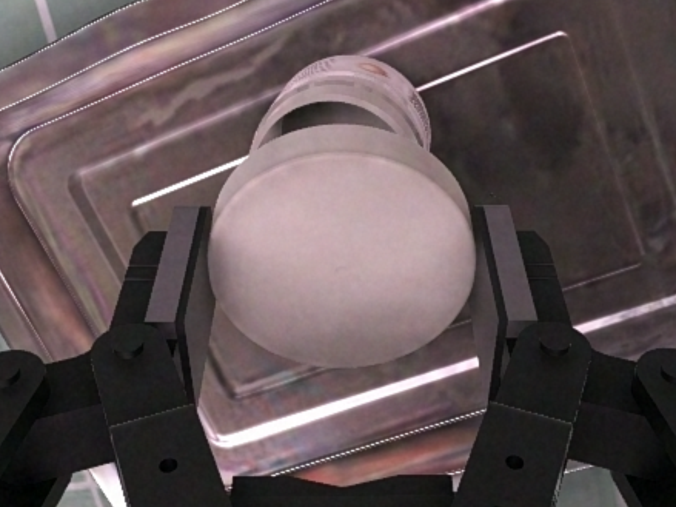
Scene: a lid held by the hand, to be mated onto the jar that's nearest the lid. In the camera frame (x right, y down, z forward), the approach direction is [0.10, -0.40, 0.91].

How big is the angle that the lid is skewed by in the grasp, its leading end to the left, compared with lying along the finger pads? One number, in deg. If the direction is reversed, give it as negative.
0

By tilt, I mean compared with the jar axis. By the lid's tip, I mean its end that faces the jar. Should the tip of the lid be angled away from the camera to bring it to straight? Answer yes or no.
yes

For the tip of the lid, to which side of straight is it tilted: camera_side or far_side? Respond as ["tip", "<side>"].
["tip", "camera_side"]

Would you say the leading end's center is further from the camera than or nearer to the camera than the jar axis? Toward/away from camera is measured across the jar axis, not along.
nearer

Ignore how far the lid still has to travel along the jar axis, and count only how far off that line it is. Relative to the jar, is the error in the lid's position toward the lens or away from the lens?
Toward the lens

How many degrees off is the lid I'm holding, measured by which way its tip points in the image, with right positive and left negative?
-10°

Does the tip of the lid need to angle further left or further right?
Further right

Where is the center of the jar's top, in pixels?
(332, 180)

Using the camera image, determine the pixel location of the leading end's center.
(342, 237)

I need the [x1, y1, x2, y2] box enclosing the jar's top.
[246, 94, 420, 260]

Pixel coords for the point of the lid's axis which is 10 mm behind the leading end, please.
(342, 266)

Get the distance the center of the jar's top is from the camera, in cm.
24.5 cm

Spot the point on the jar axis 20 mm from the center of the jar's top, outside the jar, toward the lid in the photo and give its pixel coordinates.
(322, 207)

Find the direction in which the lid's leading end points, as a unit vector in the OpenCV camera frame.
[-0.01, -0.60, 0.80]

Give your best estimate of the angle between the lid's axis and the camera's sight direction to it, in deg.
36°

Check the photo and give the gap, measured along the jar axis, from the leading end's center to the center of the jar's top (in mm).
52.6 mm

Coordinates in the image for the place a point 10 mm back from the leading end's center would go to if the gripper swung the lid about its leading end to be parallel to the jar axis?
(336, 256)
